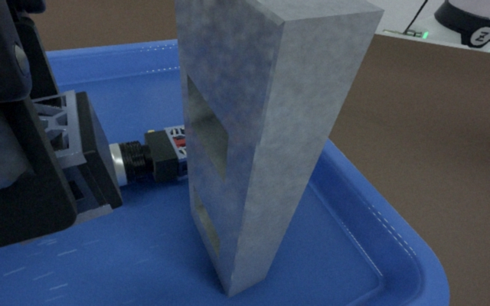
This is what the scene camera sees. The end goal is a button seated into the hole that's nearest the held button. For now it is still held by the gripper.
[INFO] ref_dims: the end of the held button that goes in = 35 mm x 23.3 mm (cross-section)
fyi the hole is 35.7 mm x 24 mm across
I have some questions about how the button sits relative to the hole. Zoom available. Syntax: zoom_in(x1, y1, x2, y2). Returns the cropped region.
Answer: zoom_in(0, 0, 300, 300)
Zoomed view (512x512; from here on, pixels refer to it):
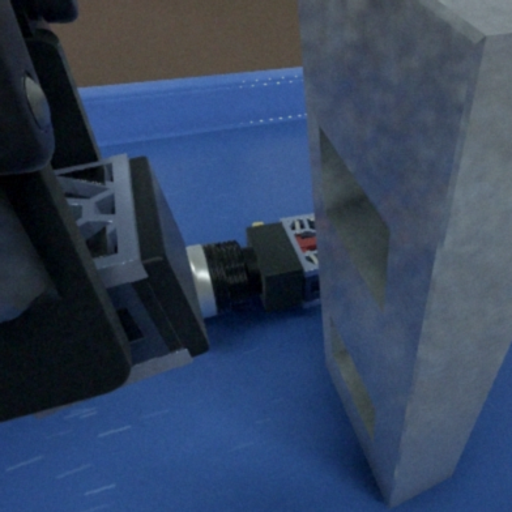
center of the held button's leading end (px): [177, 247]
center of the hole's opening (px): [350, 218]
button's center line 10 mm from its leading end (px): [116, 265]
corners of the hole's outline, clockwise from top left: [318, 124], [390, 230], [383, 314], [323, 209]
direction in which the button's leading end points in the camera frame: [0.88, -0.32, 0.35]
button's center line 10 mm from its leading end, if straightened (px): [115, 262]
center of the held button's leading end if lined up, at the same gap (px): [182, 261]
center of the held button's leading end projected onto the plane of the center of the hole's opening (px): [348, 205]
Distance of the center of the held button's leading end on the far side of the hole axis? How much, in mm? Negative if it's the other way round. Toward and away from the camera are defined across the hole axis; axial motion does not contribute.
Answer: -0.9
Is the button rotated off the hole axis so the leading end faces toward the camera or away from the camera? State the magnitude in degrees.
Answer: toward, 2 deg
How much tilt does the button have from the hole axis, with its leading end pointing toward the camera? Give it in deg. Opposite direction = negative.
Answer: 2
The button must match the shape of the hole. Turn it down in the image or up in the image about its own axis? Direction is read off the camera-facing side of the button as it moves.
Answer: down
